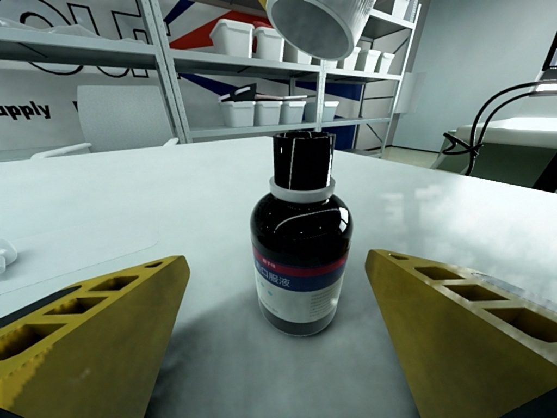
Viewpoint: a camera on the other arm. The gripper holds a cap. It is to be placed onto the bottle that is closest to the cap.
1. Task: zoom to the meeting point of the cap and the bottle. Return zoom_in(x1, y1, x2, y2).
zoom_in(160, 0, 380, 220)
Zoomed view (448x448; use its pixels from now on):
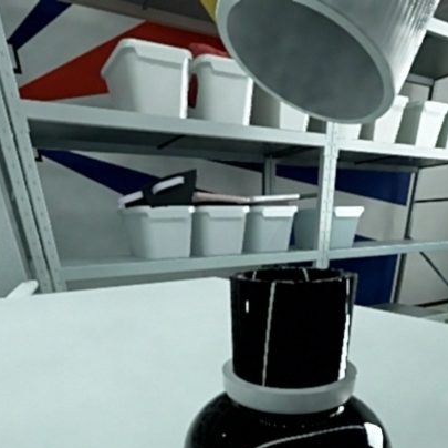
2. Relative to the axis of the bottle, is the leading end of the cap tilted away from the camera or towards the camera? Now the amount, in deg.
Towards, 9°
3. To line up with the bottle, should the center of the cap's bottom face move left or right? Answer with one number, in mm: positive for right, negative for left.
-0.5
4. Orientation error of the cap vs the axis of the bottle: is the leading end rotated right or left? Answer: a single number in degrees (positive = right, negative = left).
-22
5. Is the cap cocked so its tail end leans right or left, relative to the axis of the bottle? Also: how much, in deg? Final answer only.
Right, 22°
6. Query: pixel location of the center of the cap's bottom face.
(304, 68)
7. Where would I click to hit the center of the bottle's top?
(292, 274)
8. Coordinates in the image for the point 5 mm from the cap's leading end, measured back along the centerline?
(320, 25)
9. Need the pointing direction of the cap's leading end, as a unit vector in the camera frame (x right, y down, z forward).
[-0.37, 0.86, 0.36]
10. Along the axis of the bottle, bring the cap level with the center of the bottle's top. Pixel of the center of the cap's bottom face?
(295, 275)
